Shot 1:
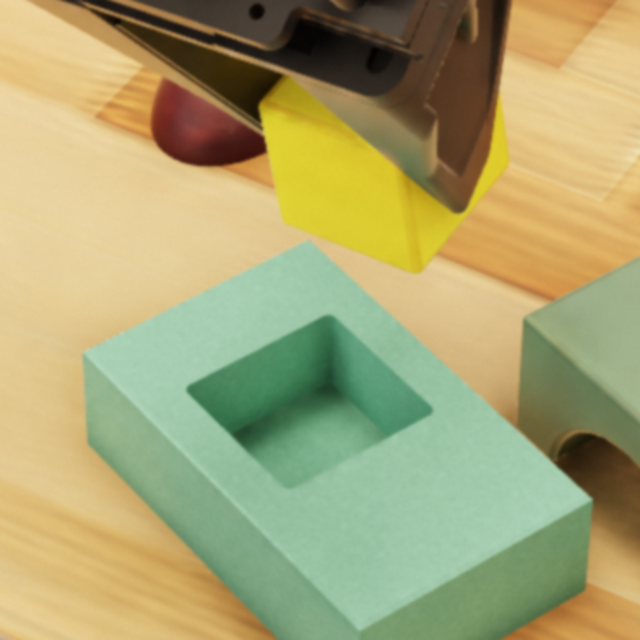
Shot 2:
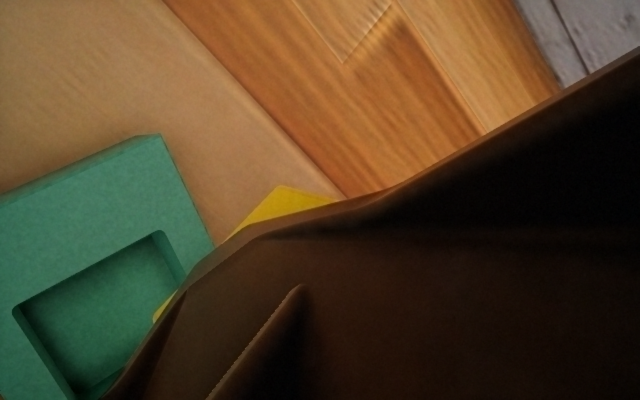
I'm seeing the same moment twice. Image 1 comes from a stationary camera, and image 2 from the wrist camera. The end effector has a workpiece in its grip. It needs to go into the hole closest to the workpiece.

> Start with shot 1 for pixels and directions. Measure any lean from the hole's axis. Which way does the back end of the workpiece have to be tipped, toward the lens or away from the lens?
Away from the lens
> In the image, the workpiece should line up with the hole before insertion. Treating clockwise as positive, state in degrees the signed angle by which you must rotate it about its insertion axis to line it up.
+19.5°
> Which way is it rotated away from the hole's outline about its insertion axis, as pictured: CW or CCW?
CCW
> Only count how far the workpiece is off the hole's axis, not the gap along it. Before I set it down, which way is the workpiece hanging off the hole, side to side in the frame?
Right
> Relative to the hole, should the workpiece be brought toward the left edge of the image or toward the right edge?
It should be brought toward the left edge.
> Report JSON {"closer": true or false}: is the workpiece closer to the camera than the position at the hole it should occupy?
{"closer": false}
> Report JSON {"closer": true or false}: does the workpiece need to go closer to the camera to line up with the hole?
{"closer": true}
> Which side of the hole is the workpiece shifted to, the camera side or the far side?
The far side, 15 mm.
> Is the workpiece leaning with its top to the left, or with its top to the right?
Top to the left
